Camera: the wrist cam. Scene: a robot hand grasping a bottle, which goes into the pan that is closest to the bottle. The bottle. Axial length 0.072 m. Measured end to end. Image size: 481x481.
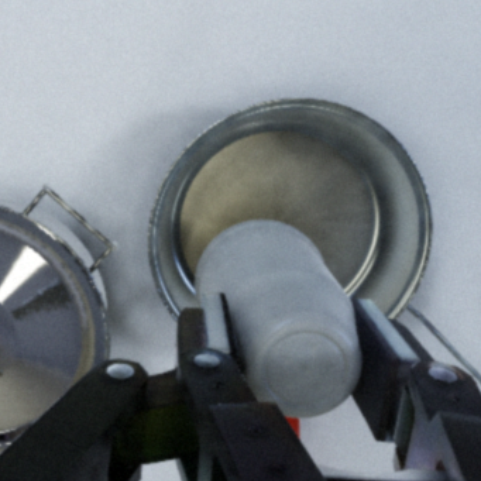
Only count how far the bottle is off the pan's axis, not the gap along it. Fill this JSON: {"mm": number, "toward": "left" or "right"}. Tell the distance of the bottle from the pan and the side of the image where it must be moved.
{"mm": 9.8, "toward": "right"}
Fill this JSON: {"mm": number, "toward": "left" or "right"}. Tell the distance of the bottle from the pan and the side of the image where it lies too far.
{"mm": 9.8, "toward": "left"}
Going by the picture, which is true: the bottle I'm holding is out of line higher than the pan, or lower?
lower
